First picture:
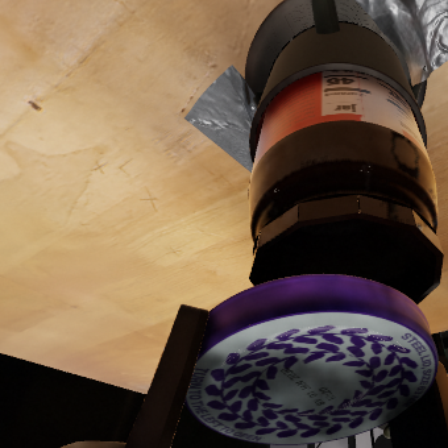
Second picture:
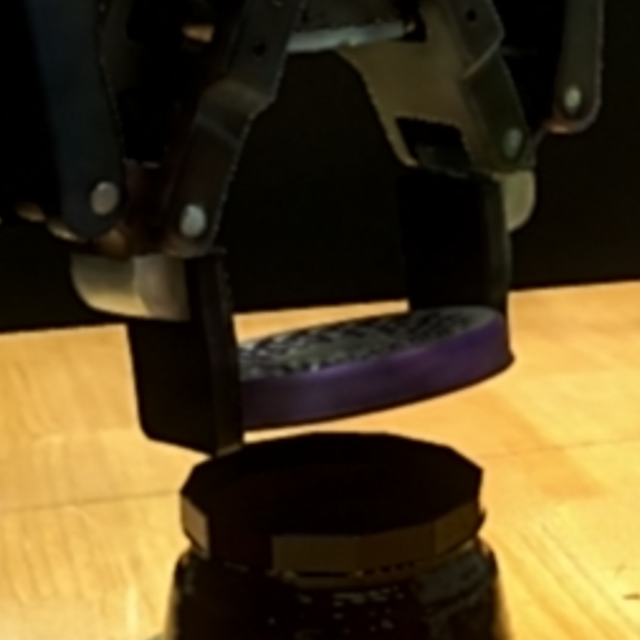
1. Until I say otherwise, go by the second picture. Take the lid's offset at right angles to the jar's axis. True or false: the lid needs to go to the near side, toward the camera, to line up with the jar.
False

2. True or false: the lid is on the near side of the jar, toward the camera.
True

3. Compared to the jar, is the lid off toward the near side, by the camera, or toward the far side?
Toward the near side, 11.6 mm.

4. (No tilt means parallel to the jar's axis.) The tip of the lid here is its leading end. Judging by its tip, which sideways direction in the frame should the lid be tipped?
Left

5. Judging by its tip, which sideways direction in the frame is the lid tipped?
Right

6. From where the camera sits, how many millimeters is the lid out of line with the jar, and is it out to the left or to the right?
2.0 mm, to the right

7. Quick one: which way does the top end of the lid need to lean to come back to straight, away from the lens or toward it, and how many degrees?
Toward the lens, 9°

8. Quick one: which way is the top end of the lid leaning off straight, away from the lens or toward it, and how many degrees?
Away from the lens, 9°

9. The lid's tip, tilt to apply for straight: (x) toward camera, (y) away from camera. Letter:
y
